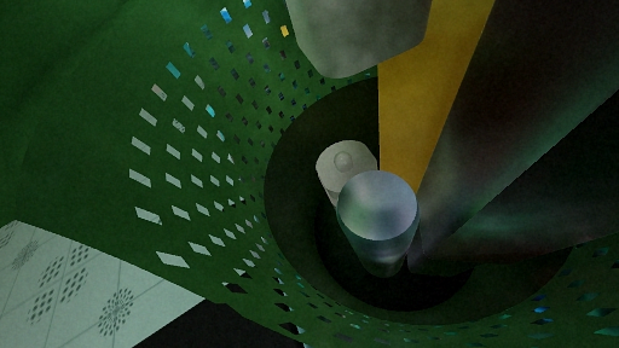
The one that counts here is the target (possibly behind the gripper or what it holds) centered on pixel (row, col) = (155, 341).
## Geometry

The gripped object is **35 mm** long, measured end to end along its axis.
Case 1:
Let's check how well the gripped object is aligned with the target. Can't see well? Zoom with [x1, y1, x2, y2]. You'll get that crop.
[220, 0, 470, 250]
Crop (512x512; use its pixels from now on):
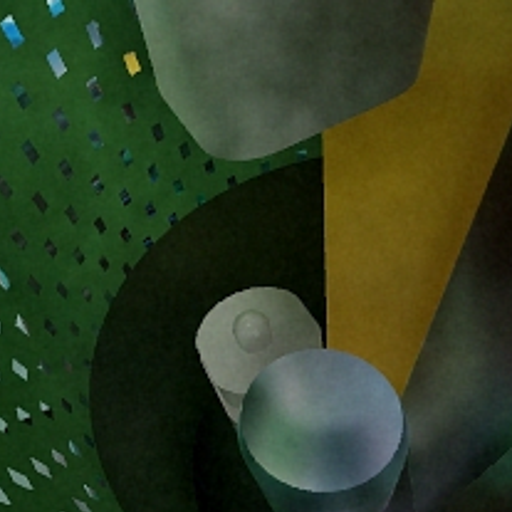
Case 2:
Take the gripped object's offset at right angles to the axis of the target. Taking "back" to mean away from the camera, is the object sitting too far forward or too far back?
too far back
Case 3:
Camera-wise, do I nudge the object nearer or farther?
nearer
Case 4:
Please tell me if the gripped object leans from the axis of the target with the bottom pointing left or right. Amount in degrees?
left, 2°
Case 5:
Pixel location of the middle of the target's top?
[248, 317]
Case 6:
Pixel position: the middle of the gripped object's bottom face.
[274, 78]
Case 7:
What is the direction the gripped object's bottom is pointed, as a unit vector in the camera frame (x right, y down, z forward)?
[0.26, 0.51, 0.82]
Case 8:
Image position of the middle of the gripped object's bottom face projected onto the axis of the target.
[192, 129]
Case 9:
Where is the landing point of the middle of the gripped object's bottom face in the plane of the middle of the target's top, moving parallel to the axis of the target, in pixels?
[299, 285]
